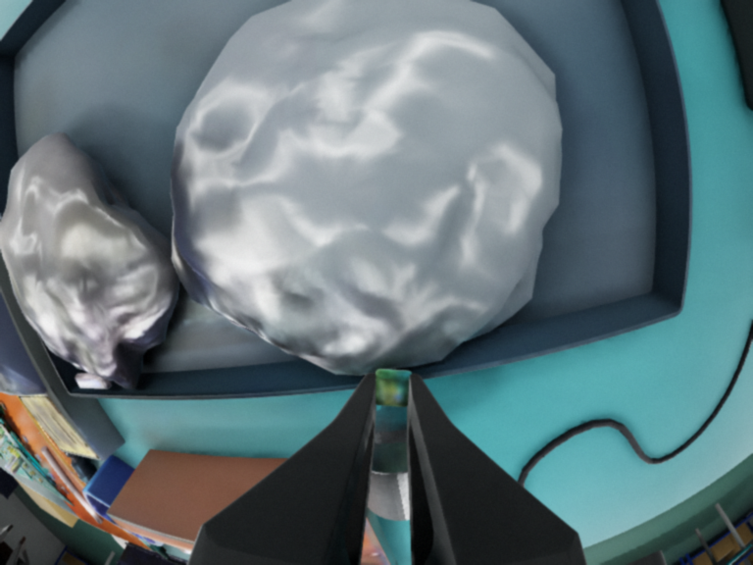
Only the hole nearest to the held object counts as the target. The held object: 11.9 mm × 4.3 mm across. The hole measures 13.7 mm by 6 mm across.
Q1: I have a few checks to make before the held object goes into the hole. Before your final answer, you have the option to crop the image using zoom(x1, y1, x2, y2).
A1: zoom(320, 340, 440, 460)
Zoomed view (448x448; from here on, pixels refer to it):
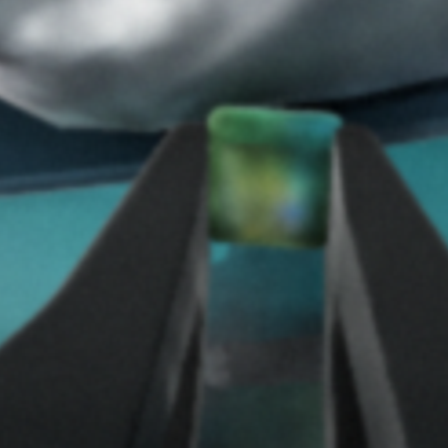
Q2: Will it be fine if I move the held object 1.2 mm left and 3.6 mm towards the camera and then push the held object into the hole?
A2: Not yet. Swing the held object's rear end 11° left, pivoting on its leading end. Then make that move, and slide it straight in.
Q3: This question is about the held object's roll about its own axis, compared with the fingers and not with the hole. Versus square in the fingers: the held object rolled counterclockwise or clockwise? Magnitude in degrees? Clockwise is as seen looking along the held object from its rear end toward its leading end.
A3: Clockwise, 1°
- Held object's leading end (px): [266, 237]
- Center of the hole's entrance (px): [274, 361]
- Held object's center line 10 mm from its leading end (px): [274, 151]
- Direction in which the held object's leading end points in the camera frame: [-0.04, 0.94, 0.34]
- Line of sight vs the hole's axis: 44°
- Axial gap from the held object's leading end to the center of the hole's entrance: 12.5 mm
